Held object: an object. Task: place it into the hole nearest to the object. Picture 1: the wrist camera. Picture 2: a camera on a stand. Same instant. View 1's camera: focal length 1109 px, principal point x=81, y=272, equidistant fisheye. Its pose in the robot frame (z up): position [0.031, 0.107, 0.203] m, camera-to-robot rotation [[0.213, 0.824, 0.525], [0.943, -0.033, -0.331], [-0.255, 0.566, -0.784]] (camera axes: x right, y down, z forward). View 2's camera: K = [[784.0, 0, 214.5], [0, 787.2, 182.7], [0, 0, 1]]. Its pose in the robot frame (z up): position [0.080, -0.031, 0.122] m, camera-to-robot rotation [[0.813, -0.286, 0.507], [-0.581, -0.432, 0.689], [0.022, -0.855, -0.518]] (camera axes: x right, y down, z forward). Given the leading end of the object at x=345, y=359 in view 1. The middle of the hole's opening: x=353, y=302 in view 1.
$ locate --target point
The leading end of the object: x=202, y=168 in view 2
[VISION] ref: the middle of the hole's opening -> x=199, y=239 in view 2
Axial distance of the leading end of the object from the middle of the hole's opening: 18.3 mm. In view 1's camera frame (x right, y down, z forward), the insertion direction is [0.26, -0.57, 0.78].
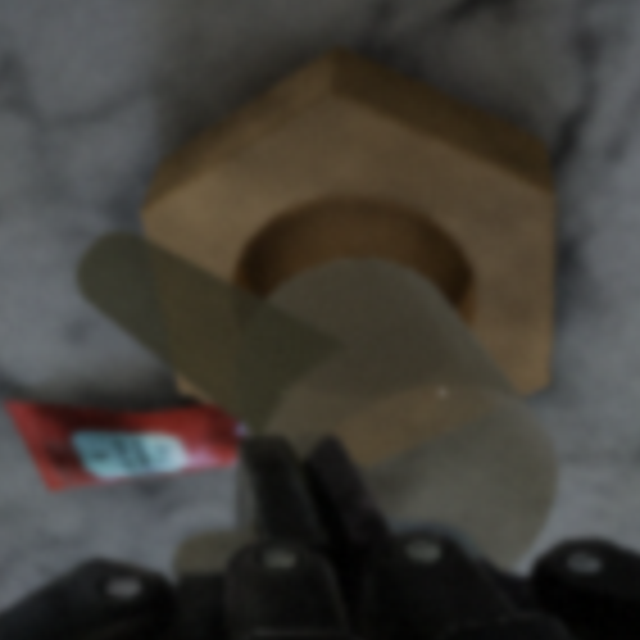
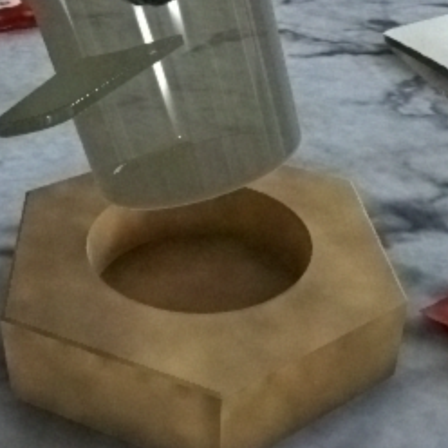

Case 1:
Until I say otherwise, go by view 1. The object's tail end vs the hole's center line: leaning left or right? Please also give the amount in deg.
Right, 18 degrees
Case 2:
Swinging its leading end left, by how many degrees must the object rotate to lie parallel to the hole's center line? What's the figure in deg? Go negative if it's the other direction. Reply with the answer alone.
-18
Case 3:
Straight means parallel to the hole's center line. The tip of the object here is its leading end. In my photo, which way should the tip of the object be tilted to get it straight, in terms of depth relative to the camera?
Toward the camera
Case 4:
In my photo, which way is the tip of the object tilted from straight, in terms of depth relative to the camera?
Away from the camera
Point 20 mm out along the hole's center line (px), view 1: x=347, y=365
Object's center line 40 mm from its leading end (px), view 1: x=407, y=483
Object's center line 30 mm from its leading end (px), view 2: x=161, y=29
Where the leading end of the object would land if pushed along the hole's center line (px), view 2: x=201, y=240
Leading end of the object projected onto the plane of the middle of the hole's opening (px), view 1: x=351, y=302
